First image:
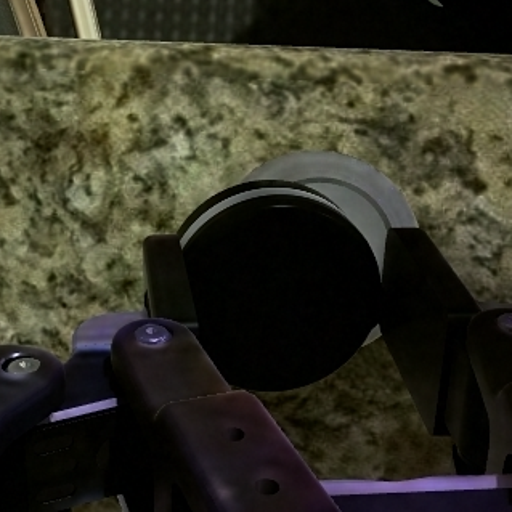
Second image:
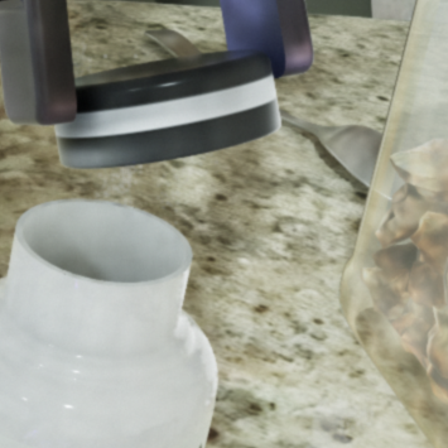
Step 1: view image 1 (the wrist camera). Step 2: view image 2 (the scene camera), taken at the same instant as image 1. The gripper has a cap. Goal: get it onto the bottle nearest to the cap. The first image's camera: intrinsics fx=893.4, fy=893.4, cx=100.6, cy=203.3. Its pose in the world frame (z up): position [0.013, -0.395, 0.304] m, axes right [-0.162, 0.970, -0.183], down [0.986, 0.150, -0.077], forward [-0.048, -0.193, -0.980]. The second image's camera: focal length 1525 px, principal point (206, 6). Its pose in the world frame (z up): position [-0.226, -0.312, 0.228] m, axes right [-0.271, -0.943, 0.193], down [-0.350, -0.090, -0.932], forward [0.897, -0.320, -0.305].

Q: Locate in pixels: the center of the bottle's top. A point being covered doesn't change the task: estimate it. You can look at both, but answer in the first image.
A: (320, 249)

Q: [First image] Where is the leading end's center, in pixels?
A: (262, 273)

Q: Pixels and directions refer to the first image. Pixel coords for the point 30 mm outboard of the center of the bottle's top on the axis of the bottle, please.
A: (329, 244)

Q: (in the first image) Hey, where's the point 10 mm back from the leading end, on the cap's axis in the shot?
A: (273, 293)

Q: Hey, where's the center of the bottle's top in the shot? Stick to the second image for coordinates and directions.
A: (104, 240)

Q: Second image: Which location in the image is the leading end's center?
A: (171, 145)

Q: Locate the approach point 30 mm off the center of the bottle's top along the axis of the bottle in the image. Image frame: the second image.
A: (134, 84)

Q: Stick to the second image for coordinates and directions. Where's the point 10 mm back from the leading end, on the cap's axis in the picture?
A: (162, 90)

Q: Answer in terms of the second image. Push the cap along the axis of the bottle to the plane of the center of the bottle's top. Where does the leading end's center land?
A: (155, 223)

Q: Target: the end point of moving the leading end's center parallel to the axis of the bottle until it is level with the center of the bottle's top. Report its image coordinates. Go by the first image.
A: (263, 273)

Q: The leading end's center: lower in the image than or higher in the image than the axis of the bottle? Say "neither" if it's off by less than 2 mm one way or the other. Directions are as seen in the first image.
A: Lower

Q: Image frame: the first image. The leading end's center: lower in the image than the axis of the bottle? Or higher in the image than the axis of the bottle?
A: Lower

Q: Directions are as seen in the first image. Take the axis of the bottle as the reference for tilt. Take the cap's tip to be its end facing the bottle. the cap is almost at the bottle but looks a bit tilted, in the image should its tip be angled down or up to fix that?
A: its tip should be angled down.

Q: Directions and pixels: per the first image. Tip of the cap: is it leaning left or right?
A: Left.

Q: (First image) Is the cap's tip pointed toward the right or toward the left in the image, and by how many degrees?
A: Toward the left, 11°

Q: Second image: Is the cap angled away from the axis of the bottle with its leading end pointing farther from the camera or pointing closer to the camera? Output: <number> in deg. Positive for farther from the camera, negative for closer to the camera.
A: -16

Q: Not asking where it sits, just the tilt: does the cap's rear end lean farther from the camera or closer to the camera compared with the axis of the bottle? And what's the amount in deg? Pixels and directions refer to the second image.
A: 16° farther
